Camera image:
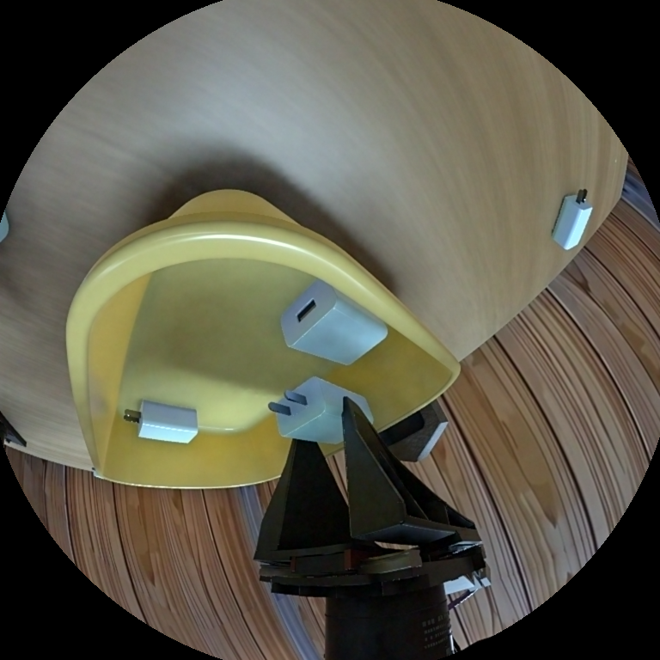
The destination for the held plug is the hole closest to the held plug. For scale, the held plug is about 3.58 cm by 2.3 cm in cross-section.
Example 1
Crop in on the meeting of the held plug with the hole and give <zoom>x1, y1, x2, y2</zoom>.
<zoom>210, 320, 490, 600</zoom>
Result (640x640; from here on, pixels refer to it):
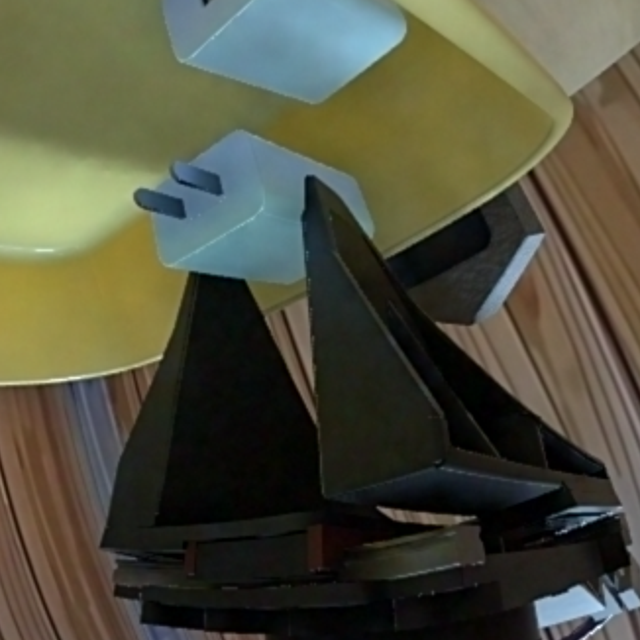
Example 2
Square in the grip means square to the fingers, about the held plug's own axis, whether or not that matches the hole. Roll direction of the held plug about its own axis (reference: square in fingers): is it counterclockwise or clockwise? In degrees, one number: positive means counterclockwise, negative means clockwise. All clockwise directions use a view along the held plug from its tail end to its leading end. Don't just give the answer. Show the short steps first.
Across its leading end, its midline runs from (305, 198) to (328, 265)
Square in the fingers, that would run from (305, 198) to (328, 265)
So it's rolled about 0°
So: 0
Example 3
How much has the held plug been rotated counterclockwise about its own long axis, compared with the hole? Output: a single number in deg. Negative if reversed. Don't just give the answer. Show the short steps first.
Across its leading end, its midline runs from (305, 198) to (328, 265)
Matched to the hole, that would run from (306, 197) to (327, 265)
So it's rolled about 2° counterclockwise
So: 2
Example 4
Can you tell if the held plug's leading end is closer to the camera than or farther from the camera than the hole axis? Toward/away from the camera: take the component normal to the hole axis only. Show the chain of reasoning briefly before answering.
Leading end at (316, 230), hole at (428, 235)
Gap along the axis ≈ 44.9 mm
Pushed straight in, it lands at (389, 229)
Its miss has a component of 39.1 px farther from the camera
Scale that way ≈ 2.51 px/mm
Offset = 39.1 / 2.51 = 15.6 mm
So: farther
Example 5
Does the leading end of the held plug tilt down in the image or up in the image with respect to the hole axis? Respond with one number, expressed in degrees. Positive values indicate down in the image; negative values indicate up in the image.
8
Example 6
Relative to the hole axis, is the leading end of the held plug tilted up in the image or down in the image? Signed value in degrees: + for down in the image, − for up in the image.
8
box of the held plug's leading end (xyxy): [263, 169, 379, 288]
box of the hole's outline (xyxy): [367, 169, 496, 295]
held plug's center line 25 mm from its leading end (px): (262, 217)
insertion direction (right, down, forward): [0.64, 0.29, 0.71]
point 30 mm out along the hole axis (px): (387, 238)
